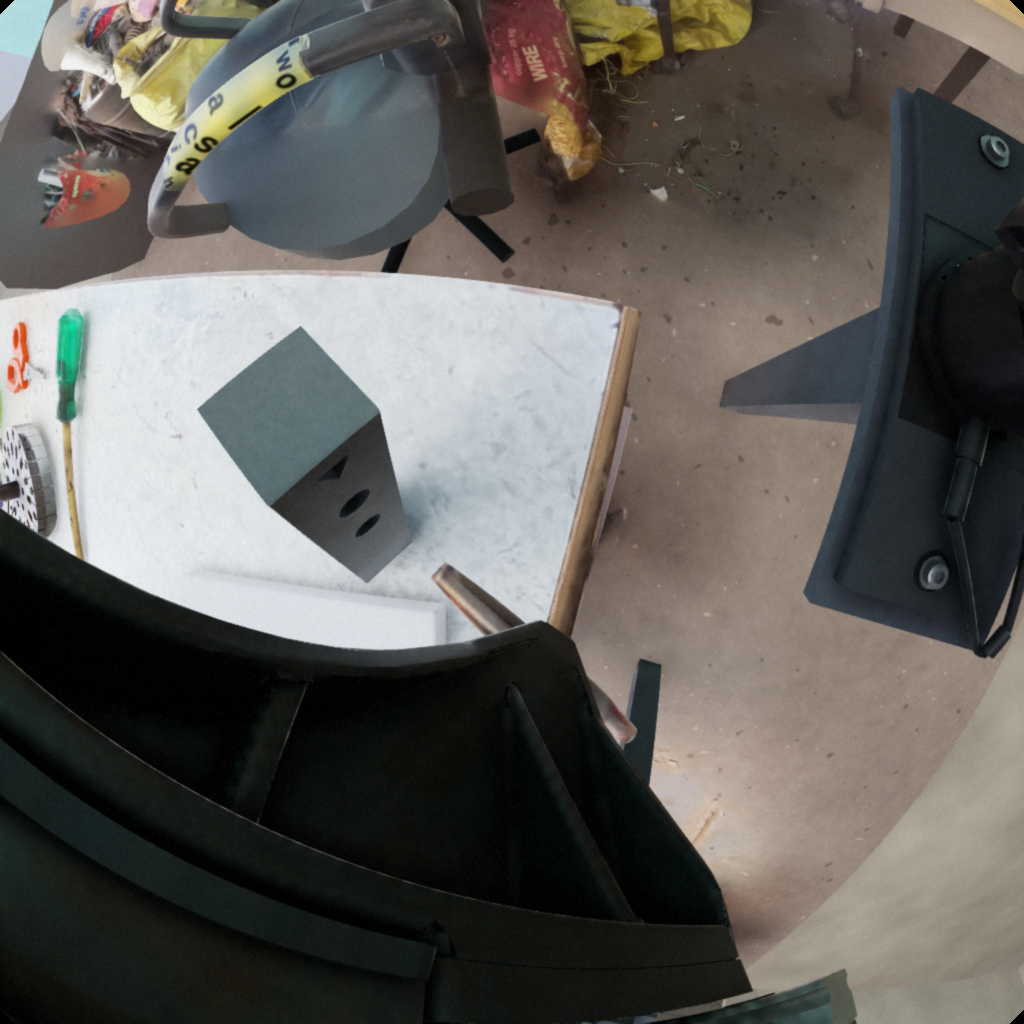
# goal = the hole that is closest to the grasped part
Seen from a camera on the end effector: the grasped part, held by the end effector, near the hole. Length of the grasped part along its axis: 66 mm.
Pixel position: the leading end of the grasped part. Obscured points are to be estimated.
[437, 569]
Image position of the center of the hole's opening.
[354, 503]
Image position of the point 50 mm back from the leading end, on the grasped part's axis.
[589, 702]
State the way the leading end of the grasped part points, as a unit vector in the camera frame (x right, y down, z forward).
[-0.73, -0.68, -0.06]
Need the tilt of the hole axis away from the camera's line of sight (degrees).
72°
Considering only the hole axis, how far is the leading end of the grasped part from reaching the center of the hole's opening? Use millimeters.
25.9 mm
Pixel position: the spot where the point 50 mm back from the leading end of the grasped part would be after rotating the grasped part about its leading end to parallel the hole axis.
[586, 718]
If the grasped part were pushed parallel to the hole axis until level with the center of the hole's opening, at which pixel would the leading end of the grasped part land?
[364, 490]
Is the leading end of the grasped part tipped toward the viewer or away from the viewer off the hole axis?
toward
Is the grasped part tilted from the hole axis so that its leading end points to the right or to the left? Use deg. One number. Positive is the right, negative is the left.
-4
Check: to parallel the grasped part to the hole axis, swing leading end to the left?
no
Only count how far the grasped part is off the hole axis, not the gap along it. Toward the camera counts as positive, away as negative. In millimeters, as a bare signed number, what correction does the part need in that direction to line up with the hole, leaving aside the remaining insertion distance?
-2.0
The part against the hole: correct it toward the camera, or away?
away
